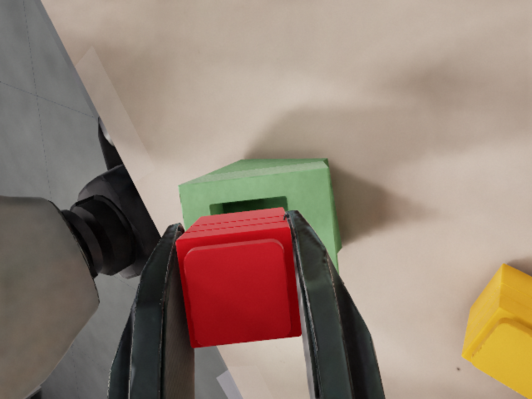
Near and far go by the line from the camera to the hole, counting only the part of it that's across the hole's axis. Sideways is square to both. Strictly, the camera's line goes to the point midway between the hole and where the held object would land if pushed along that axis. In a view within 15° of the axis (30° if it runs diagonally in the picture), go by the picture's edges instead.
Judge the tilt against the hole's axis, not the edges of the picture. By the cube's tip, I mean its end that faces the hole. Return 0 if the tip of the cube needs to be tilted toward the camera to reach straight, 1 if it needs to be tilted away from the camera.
0

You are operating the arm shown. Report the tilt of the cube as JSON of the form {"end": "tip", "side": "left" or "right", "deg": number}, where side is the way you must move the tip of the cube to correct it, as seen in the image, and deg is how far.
{"end": "tip", "side": "right", "deg": 4}

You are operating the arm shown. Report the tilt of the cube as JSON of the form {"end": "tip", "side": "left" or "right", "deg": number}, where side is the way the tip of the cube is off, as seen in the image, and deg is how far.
{"end": "tip", "side": "left", "deg": 4}

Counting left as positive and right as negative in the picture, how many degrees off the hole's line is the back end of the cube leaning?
-4°

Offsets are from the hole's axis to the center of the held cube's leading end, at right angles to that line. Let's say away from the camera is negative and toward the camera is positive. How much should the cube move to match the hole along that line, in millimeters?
-2 mm
